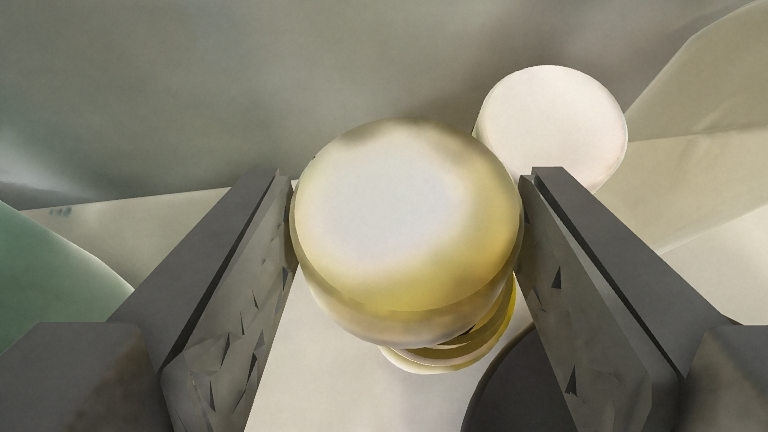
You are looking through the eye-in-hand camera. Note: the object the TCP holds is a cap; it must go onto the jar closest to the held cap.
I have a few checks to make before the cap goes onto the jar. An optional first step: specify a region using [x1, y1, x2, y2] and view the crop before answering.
[190, 102, 520, 432]
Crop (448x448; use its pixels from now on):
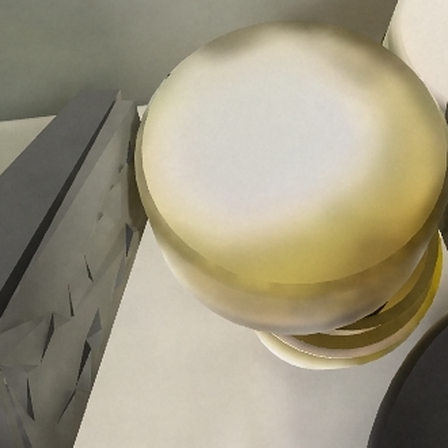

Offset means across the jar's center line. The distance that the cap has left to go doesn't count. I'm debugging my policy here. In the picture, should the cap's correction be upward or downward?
Downward

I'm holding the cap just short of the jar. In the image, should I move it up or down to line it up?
down

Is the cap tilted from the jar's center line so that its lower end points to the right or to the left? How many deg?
1° left

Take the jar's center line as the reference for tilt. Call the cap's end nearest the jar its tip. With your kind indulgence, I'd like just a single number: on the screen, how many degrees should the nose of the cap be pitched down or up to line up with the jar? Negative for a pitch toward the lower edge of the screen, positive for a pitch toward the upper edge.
+10°

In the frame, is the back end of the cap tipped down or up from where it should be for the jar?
up
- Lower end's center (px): (290, 199)
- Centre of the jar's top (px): (344, 233)
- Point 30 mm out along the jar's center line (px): (374, 164)
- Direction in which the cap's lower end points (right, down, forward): [0.02, 0.49, 0.87]
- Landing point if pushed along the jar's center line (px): (288, 228)
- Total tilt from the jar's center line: 10°
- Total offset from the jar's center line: 7.7 mm
